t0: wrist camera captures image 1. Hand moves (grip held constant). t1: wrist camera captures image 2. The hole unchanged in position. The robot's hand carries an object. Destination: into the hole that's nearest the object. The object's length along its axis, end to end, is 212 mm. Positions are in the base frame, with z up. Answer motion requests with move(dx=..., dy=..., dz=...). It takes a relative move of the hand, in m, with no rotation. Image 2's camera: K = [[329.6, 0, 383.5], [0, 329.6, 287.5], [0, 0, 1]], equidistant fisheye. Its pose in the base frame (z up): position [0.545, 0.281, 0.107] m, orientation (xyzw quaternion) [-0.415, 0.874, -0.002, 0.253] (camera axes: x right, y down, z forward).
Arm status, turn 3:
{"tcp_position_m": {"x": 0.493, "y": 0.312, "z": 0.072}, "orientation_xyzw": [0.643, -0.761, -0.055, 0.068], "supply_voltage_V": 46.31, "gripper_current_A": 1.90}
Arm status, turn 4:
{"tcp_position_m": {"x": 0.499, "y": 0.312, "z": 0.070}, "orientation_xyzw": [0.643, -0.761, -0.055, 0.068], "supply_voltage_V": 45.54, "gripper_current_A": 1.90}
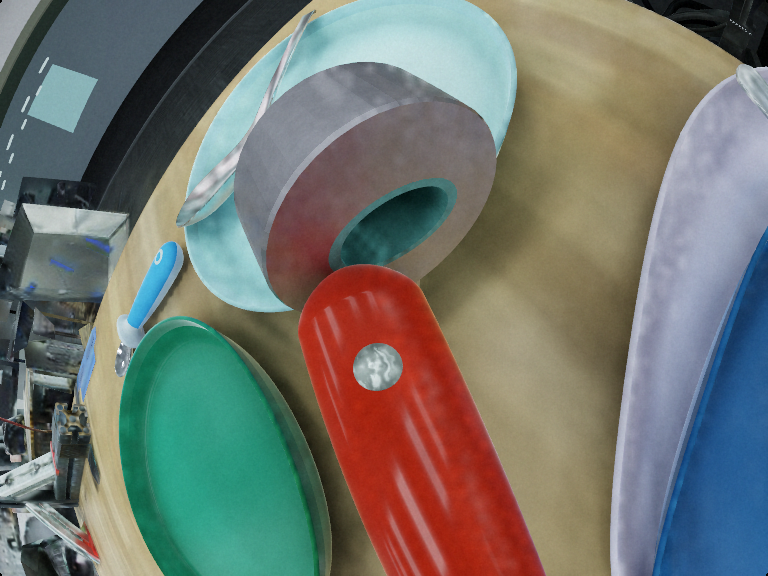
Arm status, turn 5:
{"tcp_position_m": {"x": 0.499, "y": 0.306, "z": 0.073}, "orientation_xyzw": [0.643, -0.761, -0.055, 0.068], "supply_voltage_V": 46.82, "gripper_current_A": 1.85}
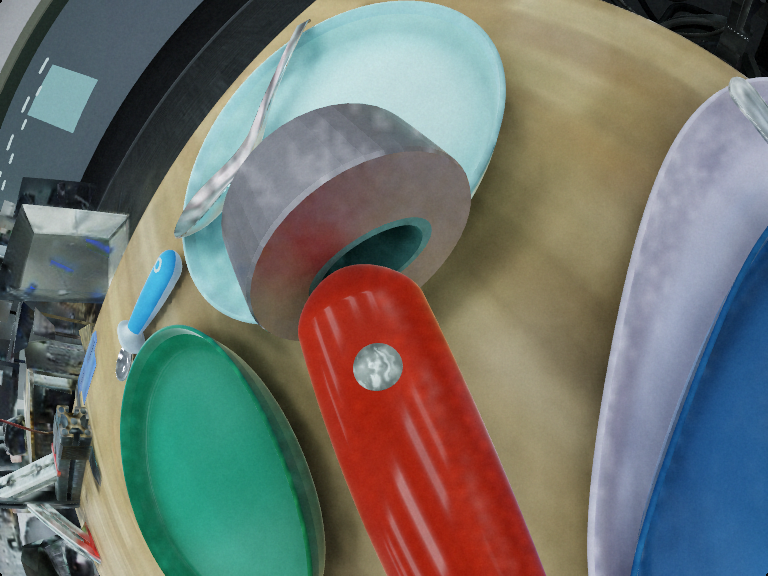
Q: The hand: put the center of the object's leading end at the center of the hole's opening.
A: move(dx=0.000, dy=-0.003, dz=-0.005)

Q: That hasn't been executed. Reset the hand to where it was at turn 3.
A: move(dx=-0.006, dy=0.006, dz=-0.001)

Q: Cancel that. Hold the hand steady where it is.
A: move(dx=0.000, dy=0.000, dz=0.000)
